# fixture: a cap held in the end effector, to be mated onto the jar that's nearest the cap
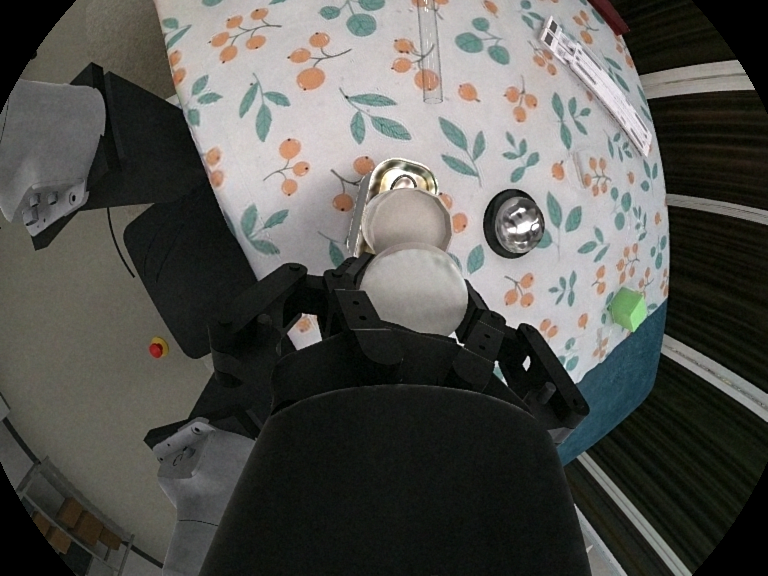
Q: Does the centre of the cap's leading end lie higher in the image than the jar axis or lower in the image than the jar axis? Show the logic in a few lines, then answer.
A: Leading end at (412, 292), jar at (413, 230)
Gap along the axis ≈ 14.2 mm
Pushed straight on, it lands at (406, 285)
Its miss has a component of 54.6 px down in the image
Scale that way ≈ 1.75 px/mm
Offset = 54.6 / 1.75 = 31.2 mm
Answer: Lower
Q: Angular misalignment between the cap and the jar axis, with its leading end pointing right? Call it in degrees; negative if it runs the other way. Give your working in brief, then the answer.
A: Leading end at (412, 292)
10 mm back along its center line: (413, 300)
If it were straight, that would be at (418, 299)
The difference has a component of 4.6 px left
At about 1.94 px/mm, that's 4.6 / 1.94 = 2.4 mm
Its back end leans asin(2.4 / 10) = 14° that way, so its leading end points right
Answer: +14
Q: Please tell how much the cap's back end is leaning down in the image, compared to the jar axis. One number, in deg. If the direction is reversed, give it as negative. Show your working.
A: Leading end at (412, 292)
10 mm back along its center line: (413, 300)
If it were straight, that would be at (418, 299)
The difference has a component of 1.7 px down in the image
At about 1.9 px/mm, that's 1.7 / 1.9 = 0.9 mm
Its back end leans asin(0.9 / 10) = 5° that way, so its leading end points up in the image
Answer: +5
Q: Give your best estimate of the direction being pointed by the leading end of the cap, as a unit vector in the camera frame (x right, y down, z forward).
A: [0.07, -0.38, 0.92]
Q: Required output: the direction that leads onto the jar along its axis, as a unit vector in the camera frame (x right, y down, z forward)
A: [-0.17, -0.29, 0.94]
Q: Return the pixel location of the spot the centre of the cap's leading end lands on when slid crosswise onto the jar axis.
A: (421, 233)
